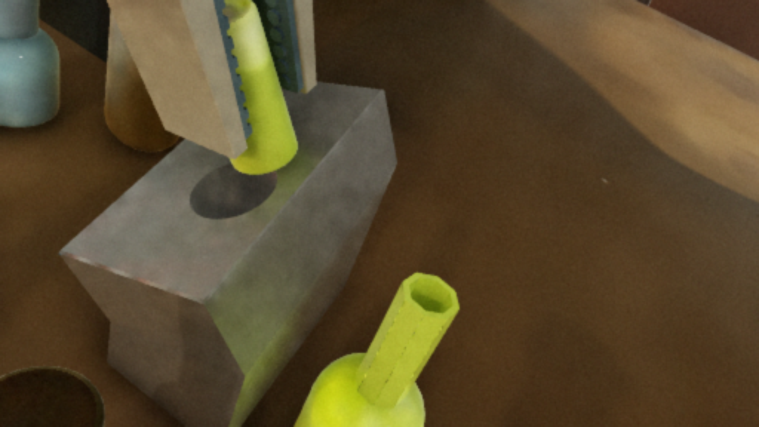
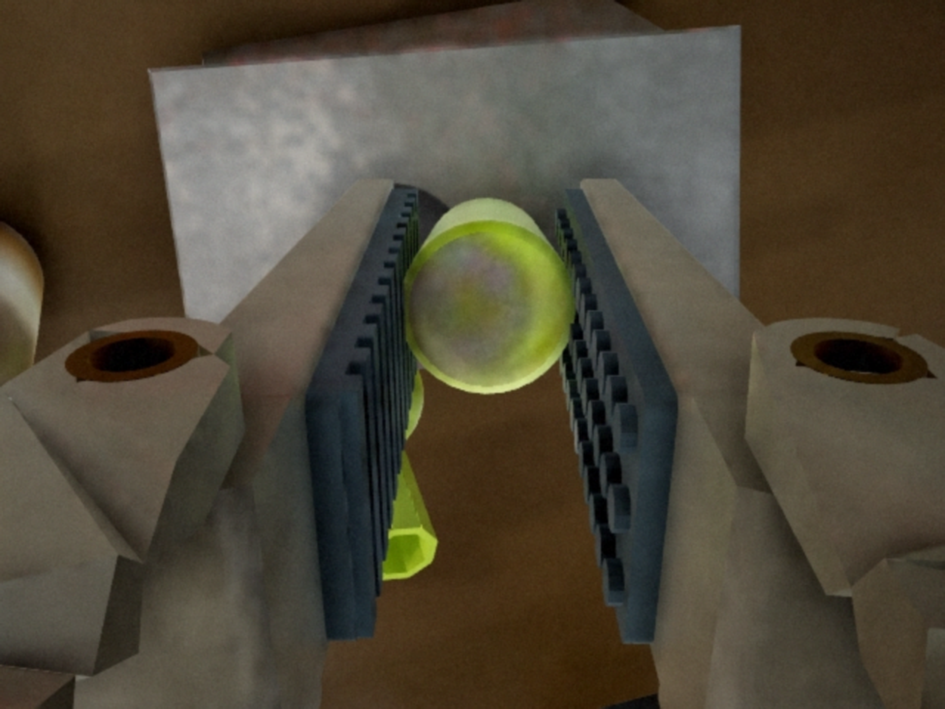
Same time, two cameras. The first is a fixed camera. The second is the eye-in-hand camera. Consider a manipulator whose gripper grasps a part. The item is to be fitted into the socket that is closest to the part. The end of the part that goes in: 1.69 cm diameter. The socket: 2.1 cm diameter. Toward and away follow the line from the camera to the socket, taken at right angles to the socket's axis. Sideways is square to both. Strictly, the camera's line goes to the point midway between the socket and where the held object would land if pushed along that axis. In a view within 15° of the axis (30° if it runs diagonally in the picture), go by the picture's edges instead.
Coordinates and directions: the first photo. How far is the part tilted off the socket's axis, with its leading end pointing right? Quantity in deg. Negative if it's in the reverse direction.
0

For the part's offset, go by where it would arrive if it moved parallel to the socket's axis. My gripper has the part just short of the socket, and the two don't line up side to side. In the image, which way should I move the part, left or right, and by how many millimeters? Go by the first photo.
Left, 10 mm

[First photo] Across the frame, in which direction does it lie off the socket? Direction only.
right

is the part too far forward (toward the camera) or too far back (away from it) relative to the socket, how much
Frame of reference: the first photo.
too far back, 8 mm

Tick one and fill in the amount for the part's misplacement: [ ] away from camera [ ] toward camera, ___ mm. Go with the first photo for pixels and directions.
Away from camera, 8 mm
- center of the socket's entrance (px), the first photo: (233, 188)
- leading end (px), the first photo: (265, 154)
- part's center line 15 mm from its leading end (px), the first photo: (246, 103)
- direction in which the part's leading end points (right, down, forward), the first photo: [0.16, 0.72, 0.67]
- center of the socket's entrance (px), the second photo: (393, 260)
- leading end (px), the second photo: (486, 258)
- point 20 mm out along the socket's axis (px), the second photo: (377, 283)
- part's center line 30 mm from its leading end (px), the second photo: (487, 298)
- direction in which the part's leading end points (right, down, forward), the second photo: [0.01, -0.25, 0.97]
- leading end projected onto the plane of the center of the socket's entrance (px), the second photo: (485, 258)
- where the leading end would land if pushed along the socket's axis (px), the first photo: (266, 156)
